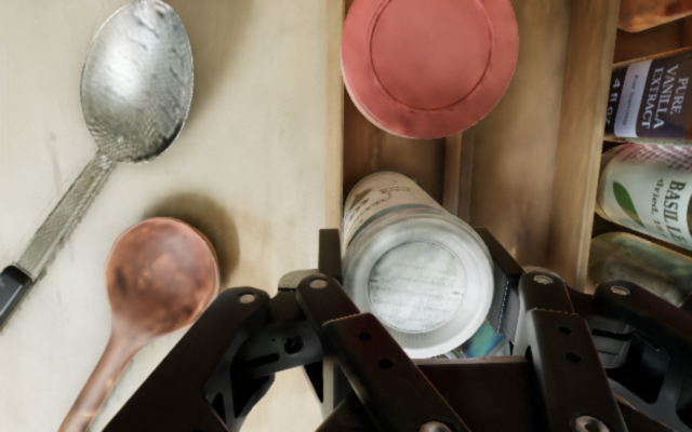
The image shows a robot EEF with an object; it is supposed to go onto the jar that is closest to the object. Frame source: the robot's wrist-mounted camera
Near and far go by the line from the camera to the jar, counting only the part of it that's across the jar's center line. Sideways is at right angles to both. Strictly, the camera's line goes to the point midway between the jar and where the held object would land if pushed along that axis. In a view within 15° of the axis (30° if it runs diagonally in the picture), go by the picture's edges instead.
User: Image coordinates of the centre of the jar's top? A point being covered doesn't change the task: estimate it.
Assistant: [410, 270]
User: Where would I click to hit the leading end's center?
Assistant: [415, 283]
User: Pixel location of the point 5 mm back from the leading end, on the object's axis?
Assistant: [418, 290]
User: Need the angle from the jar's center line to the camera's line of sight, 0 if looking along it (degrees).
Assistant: 20°
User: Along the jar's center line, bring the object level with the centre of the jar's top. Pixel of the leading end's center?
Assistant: [408, 265]
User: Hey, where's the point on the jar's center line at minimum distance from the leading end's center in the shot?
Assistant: [418, 289]
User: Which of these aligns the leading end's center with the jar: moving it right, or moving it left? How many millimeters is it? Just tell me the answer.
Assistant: Right, 0.1 mm
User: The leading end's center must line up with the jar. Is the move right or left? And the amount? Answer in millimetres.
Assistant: Right, 0.1 mm
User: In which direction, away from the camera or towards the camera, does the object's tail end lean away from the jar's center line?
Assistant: Away
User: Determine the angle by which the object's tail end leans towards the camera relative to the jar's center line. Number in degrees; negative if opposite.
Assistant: -4
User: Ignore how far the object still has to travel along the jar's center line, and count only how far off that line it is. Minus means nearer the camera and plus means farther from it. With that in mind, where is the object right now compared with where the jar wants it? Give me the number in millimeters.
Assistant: -2.1 mm
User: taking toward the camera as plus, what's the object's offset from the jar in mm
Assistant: +2.1 mm
